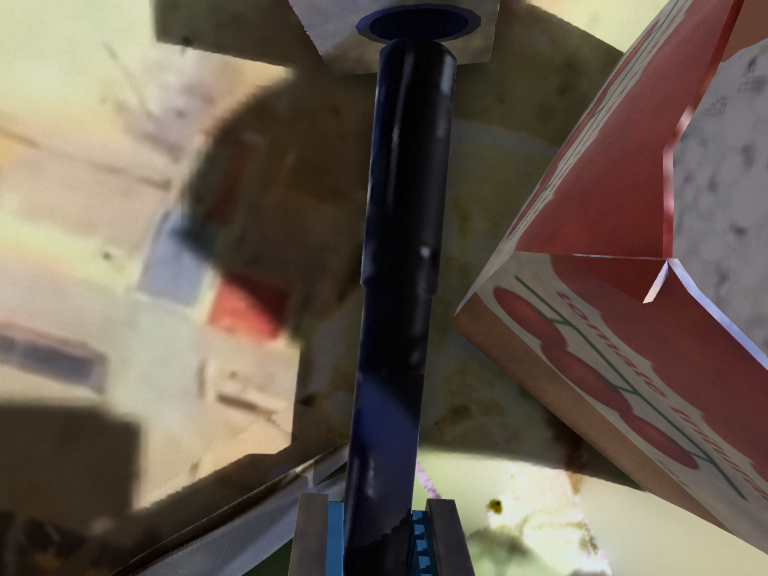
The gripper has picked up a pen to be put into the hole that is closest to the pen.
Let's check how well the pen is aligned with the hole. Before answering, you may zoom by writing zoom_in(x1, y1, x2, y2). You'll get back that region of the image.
zoom_in(260, 0, 630, 370)
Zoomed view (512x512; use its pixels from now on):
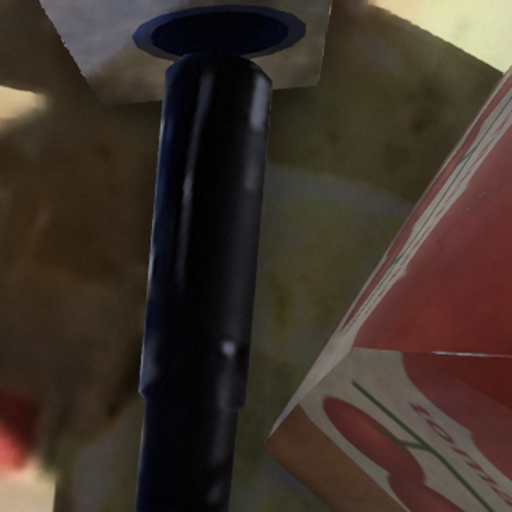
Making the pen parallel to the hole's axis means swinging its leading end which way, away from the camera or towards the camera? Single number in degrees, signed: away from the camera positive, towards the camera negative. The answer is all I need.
-1
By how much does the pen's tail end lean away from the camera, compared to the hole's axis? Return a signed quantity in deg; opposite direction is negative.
-1
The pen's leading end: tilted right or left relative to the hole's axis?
right
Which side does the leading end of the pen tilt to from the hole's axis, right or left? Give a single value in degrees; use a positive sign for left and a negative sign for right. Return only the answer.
-8
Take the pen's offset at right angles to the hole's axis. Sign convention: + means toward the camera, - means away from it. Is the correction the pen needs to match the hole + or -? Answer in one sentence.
The correction is +.
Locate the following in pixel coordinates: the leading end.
x=219, y=64
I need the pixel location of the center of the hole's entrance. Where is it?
x=219, y=36
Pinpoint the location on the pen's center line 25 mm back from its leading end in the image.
x=204, y=228
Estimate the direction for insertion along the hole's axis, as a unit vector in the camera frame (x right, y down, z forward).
[-0.05, -1.00, -0.01]
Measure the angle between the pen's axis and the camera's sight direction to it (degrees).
68
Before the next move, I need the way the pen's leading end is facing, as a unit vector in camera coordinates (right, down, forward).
[0.09, -1.00, 0.00]
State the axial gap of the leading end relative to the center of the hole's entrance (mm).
2
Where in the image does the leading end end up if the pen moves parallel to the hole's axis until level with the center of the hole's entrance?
x=219, y=54
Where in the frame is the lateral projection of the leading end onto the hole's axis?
x=220, y=47
